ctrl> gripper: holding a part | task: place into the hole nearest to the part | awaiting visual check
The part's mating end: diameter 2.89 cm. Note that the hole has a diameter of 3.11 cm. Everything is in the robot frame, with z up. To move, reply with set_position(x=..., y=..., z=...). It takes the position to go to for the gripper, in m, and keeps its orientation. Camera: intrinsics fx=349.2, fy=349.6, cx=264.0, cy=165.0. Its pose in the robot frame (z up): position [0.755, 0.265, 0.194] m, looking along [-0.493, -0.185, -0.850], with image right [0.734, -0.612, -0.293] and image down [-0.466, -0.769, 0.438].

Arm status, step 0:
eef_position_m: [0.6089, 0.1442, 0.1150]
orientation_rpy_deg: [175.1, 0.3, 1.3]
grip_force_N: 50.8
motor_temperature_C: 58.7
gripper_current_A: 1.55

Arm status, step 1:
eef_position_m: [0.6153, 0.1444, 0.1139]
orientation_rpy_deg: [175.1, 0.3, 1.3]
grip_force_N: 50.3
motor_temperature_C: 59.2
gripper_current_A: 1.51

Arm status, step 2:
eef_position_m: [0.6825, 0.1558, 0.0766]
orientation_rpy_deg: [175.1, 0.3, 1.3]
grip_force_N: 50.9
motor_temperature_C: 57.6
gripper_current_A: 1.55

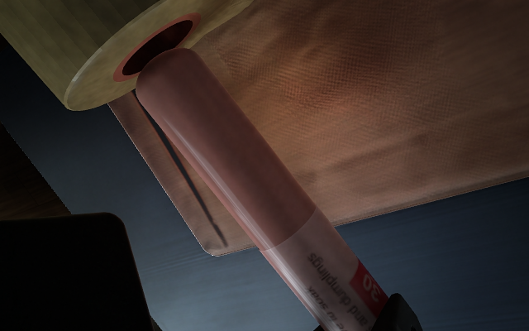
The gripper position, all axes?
[0.6825, 0.1558, 0.0766]
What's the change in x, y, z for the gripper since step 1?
[0.0672, 0.0114, -0.0373]
